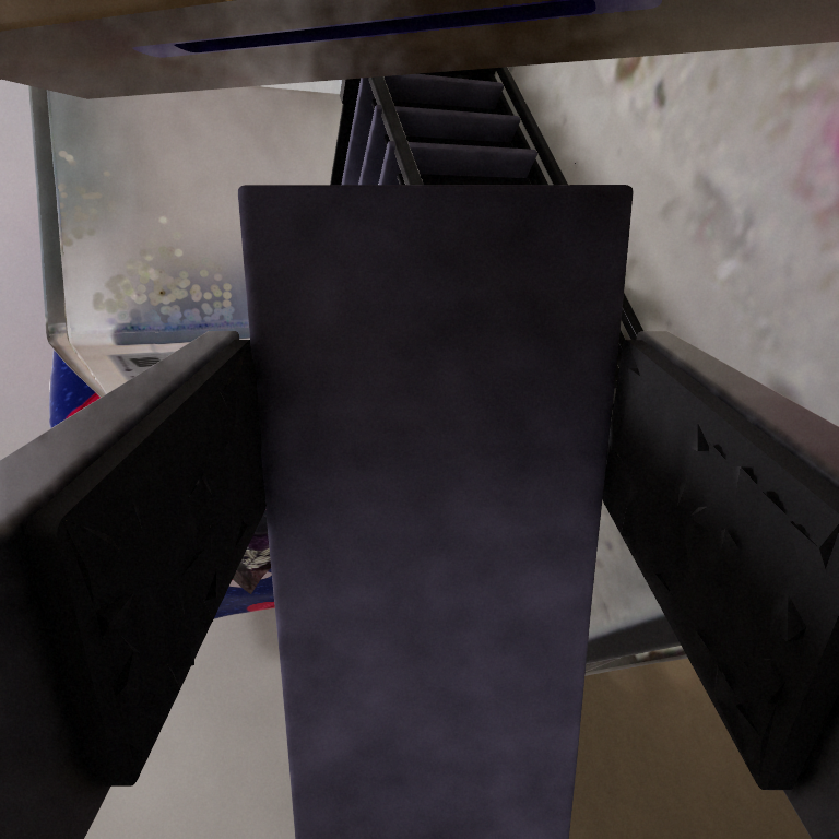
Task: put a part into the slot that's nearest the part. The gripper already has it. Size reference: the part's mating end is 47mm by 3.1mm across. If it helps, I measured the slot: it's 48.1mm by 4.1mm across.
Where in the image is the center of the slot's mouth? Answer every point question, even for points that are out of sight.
x=364, y=29
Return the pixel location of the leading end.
x=435, y=185
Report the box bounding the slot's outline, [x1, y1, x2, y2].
[184, 1, 595, 50]
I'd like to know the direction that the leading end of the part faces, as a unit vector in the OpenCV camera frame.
[0.00, -0.95, -0.30]
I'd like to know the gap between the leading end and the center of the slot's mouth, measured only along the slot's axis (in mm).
15.4
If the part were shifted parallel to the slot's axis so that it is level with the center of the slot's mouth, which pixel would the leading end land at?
x=437, y=35
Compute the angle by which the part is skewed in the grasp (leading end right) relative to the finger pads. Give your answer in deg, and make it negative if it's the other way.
-0.1
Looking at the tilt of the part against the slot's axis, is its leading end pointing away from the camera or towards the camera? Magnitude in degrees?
1.3° away
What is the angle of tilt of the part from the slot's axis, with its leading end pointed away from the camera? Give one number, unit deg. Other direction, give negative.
1.3
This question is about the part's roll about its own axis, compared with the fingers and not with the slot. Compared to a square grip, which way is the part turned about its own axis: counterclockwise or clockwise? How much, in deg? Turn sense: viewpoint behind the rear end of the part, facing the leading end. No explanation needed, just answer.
0.8° clockwise
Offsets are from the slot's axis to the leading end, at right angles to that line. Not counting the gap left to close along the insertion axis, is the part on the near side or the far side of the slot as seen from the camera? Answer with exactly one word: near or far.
far
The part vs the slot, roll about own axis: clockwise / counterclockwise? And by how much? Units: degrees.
19.5° clockwise
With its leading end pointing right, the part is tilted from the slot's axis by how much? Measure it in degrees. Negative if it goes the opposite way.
-0.4
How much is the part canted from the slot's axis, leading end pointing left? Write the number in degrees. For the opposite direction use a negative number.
0.4
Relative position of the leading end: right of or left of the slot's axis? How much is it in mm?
8.1 mm right
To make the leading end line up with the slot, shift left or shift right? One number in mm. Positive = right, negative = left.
-8.1
